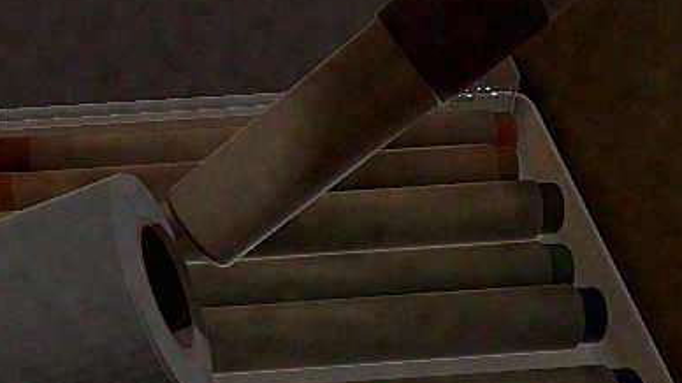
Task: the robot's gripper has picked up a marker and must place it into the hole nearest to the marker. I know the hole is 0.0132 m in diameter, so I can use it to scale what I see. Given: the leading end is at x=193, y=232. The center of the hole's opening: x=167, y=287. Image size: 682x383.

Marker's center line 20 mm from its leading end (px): x=353, y=104
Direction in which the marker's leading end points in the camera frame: [-0.77, 0.58, 0.28]
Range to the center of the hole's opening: 11.0 cm
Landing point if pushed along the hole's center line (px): x=157, y=245
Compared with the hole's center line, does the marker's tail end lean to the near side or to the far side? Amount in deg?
1° to the near side
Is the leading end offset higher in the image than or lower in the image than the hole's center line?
Higher
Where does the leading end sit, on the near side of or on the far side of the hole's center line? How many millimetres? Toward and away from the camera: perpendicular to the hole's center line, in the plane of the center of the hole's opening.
1.6 mm to the far side
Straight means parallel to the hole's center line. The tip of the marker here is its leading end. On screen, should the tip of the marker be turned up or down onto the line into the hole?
up
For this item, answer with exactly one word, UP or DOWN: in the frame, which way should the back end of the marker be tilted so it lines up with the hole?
DOWN
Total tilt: 18°
